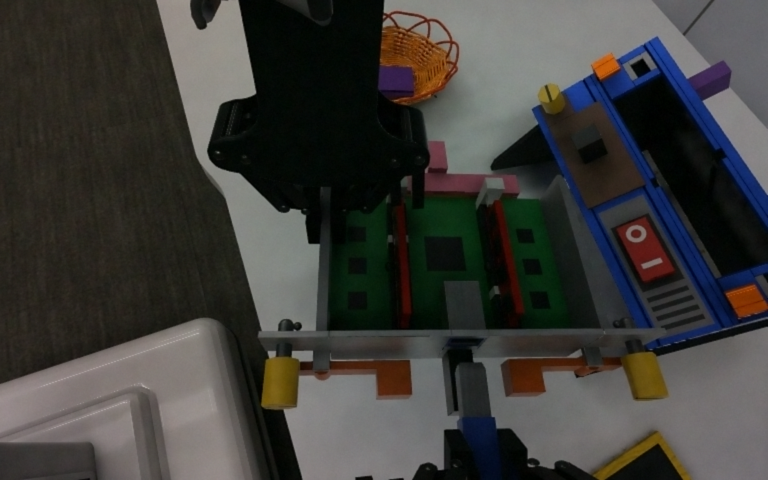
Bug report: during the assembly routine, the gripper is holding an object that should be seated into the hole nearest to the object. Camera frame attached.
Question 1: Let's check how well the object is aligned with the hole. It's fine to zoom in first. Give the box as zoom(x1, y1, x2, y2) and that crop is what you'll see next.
zoom(350, 290, 540, 480)
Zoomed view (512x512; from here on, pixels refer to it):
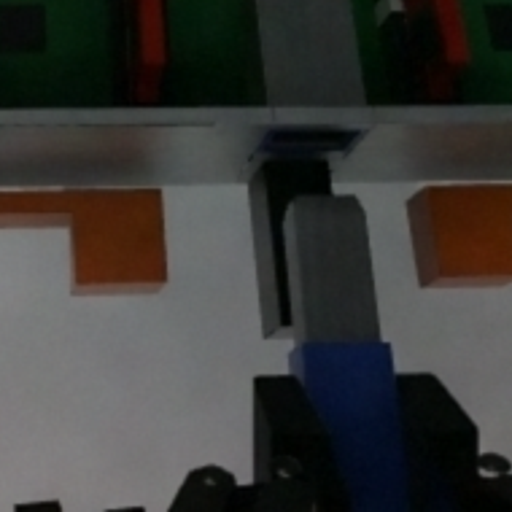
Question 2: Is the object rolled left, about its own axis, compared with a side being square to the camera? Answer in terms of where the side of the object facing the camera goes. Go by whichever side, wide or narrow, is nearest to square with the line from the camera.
no
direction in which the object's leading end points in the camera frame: [-0.02, -0.88, 0.48]
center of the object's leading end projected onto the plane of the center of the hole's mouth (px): (314, 144)
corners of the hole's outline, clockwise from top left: (279, 132), (357, 132), (341, 149), (267, 150)
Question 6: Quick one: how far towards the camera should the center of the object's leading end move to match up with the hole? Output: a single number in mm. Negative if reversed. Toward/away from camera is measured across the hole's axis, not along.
2
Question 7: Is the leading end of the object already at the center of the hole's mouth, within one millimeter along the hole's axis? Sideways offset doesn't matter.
no
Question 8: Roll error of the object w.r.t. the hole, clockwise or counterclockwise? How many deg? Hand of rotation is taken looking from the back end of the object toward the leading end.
counterclockwise, 2°
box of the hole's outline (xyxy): [267, 132, 357, 150]
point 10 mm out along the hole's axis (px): (318, 200)
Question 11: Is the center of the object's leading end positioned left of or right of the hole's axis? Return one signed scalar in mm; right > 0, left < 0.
1
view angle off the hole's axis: 74°
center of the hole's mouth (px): (311, 141)
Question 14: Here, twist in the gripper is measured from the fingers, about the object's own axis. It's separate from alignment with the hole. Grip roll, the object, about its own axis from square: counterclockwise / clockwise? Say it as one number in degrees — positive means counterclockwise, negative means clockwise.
-1
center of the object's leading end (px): (321, 199)
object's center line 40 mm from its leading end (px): (351, 467)
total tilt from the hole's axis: 1°
